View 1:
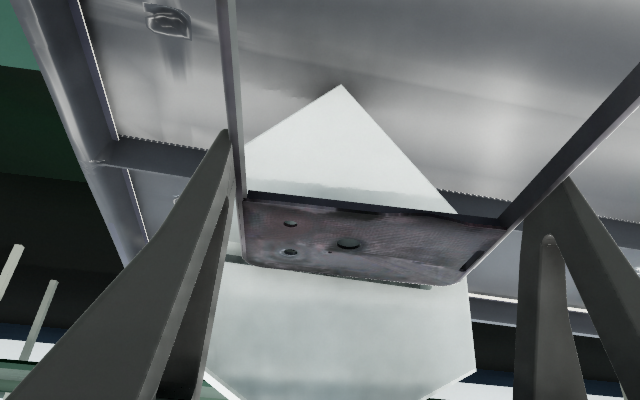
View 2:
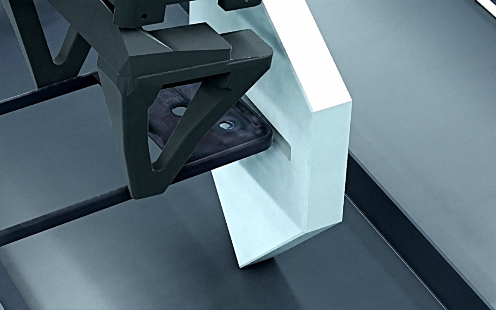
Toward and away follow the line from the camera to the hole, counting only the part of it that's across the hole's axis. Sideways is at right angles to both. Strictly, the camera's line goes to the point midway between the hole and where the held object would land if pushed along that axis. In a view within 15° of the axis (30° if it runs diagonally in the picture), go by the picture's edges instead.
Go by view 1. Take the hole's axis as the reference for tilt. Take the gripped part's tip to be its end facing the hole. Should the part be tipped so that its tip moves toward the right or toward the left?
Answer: Its tip should move toward the left.
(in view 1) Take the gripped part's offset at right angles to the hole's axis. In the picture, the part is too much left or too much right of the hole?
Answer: Too much right
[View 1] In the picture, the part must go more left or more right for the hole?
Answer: More left
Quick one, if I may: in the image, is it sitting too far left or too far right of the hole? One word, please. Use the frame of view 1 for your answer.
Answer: right
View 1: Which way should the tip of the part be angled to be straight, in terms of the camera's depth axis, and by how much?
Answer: Toward the camera, 3°
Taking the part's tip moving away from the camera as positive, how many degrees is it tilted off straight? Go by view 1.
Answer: 3°
